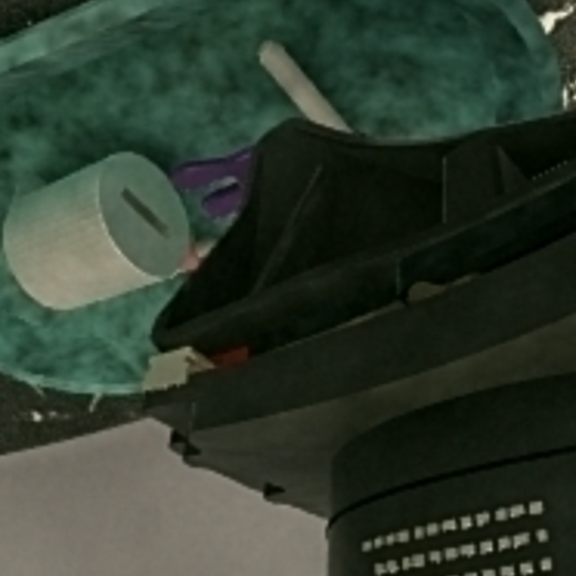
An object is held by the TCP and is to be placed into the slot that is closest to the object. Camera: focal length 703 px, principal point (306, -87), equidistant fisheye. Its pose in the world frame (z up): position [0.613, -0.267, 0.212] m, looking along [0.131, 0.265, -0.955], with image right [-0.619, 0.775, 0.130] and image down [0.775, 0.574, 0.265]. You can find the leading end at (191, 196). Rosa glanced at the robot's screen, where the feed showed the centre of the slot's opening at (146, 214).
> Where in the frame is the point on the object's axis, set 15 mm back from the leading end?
(233, 178)

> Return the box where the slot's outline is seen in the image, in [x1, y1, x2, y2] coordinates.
[120, 185, 171, 241]

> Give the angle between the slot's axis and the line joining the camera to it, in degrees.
53 degrees

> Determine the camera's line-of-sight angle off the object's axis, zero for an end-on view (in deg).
59 degrees

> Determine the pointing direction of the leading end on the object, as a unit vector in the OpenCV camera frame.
[-0.85, 0.49, 0.21]

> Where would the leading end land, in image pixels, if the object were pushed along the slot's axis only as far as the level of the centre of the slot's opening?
(134, 219)

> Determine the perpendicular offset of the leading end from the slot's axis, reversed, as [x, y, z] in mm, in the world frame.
[0.0, 3.8, -5.5]

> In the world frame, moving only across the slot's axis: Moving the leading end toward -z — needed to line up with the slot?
Yes

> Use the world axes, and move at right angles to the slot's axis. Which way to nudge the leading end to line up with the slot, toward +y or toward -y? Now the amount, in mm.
+y, 4 mm

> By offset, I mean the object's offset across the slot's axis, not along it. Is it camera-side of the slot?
Yes.

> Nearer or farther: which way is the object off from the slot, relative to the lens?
Nearer

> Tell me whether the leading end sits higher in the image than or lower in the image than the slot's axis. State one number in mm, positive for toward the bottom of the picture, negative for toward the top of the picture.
0

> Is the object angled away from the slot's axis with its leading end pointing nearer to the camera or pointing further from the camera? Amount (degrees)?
Nearer, 2 degrees

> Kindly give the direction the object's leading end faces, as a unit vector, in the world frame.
[0.93, -0.32, -0.18]

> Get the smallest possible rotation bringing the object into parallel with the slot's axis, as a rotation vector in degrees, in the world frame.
[1, 1, 1]
